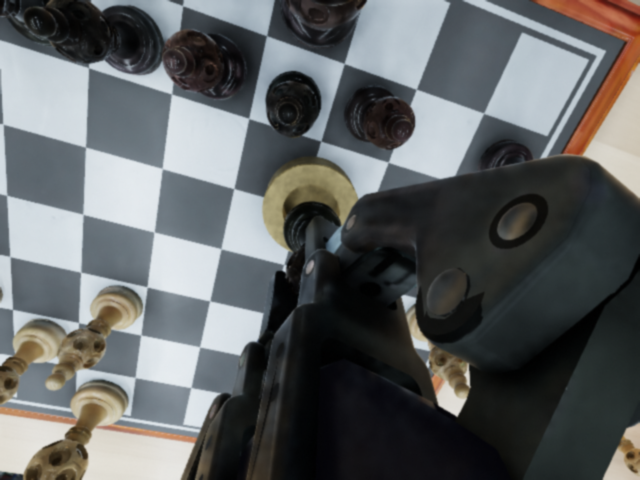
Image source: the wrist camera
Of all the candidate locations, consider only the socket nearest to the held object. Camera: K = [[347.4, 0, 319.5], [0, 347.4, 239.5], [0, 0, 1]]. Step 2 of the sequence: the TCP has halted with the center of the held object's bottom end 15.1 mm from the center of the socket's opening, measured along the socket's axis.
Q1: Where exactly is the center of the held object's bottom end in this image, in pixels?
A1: x=312, y=227

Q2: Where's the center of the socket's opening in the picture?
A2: x=311, y=212

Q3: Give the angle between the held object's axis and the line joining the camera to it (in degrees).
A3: 23

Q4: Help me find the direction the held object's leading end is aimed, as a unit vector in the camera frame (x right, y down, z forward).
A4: [-0.03, -0.42, 0.91]

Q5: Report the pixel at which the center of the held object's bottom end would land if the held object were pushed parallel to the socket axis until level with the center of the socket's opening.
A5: x=312, y=217

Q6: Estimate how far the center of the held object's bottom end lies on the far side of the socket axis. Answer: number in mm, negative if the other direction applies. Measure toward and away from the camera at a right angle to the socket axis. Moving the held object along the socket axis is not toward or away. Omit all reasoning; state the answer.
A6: 2.6
